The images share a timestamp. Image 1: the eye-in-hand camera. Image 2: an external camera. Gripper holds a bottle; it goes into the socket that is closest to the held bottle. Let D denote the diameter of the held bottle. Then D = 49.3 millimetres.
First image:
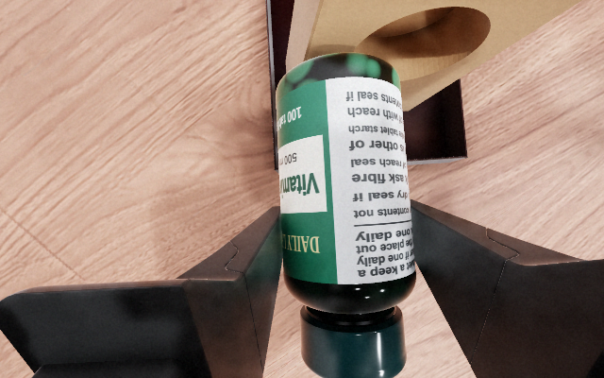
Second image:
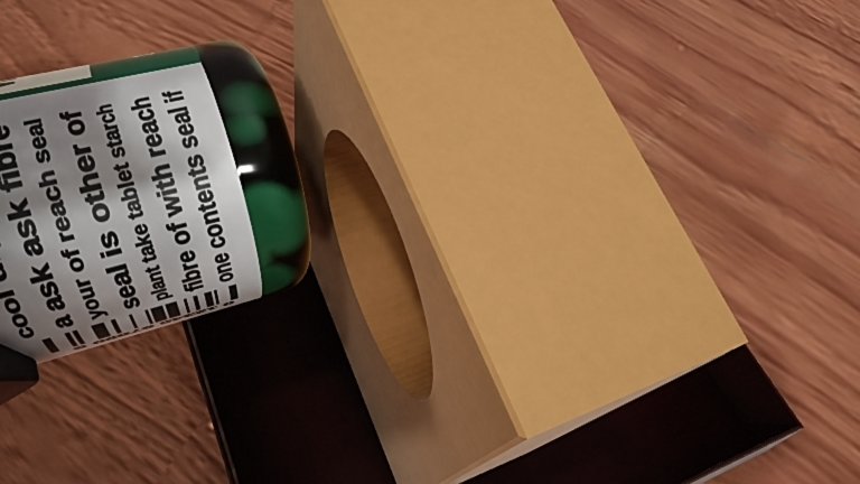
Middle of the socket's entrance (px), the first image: [412, 53]
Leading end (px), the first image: [335, 82]
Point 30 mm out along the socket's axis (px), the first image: [419, 128]
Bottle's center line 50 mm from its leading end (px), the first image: [342, 203]
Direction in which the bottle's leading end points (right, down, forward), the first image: [-0.05, -1.00, 0.08]
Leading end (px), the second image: [278, 162]
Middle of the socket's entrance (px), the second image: [373, 267]
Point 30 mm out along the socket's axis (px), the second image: [205, 324]
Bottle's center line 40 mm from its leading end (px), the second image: [63, 214]
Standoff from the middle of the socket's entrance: 7 mm
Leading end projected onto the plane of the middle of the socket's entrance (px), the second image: [314, 152]
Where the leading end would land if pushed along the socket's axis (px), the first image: [333, 64]
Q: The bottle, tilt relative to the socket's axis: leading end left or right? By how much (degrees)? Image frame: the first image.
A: 0 deg
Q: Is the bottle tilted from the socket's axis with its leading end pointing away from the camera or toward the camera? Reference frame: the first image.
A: Away
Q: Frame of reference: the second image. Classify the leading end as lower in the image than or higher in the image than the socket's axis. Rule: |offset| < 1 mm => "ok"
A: Higher
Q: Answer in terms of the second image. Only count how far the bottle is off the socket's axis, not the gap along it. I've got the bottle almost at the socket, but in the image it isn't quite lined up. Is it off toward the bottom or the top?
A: top
